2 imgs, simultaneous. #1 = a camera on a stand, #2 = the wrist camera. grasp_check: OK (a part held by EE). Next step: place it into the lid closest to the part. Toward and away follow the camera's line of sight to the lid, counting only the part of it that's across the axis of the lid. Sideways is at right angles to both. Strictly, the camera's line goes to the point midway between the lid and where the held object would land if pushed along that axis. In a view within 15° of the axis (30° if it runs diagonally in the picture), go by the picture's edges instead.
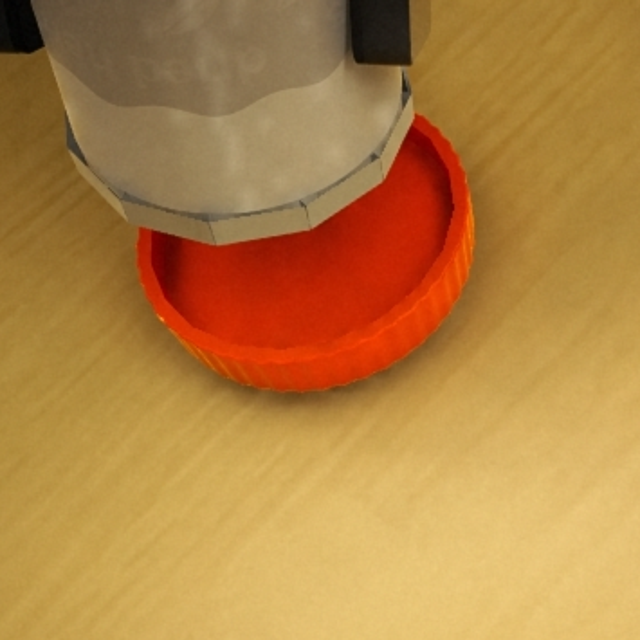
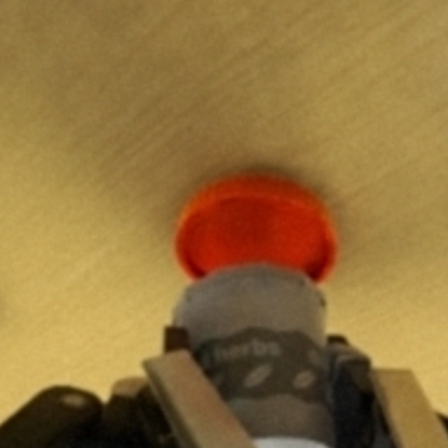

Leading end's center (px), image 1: [244, 112]
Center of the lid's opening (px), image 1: [300, 217]
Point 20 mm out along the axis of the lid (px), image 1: [259, 126]
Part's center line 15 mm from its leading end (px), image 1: [220, 23]
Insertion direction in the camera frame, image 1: [0.12, 0.47, 0.88]
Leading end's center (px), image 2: [249, 314]
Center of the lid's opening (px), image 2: [255, 254]
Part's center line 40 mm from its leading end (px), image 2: [261, 437]
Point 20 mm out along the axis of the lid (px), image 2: [253, 304]
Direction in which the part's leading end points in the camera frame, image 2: [0.01, -0.75, 0.66]
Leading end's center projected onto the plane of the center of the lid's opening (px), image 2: [252, 255]
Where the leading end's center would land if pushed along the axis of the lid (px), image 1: [295, 221]
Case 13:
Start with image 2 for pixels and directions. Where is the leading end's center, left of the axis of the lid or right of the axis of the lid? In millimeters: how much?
Left, 0.9 mm
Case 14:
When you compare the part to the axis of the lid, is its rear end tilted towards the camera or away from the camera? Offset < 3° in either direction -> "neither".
neither
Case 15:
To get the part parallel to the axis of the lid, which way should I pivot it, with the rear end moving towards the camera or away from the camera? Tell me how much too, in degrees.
Away, 1°
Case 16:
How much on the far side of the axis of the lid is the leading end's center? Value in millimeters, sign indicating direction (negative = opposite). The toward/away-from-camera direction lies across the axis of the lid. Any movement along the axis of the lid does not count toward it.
+0.6
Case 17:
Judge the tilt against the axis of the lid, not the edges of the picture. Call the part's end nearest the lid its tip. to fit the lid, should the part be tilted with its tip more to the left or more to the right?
right
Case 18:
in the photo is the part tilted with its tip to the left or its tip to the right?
left
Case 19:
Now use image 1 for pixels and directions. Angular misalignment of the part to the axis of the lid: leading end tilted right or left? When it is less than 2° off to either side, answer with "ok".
Left
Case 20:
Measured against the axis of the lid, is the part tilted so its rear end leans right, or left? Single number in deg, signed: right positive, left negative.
+8
